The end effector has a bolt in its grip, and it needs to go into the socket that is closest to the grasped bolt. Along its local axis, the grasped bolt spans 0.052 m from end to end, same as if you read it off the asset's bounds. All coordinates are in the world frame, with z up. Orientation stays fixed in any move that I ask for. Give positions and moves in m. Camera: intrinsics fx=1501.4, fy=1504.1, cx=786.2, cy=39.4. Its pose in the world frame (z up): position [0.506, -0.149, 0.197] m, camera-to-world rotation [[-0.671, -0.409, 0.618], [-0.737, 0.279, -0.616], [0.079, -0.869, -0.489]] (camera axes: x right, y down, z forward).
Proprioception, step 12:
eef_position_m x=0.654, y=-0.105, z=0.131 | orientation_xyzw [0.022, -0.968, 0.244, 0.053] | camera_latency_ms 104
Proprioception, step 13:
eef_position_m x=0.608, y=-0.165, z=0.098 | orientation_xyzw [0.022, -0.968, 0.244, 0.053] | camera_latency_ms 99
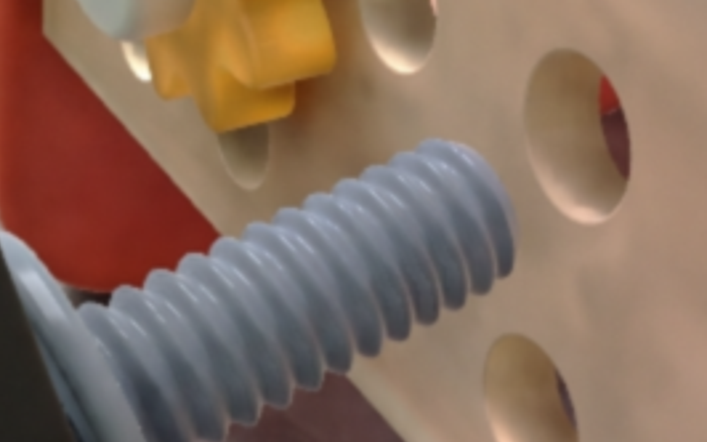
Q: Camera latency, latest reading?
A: 99 ms

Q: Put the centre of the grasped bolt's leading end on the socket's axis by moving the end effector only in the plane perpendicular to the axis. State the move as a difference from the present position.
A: x=-0.002, y=-0.001, z=0.007

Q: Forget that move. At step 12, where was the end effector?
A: x=0.654, y=-0.105, z=0.131

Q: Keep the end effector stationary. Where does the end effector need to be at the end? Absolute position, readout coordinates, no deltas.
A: x=0.608, y=-0.165, z=0.098
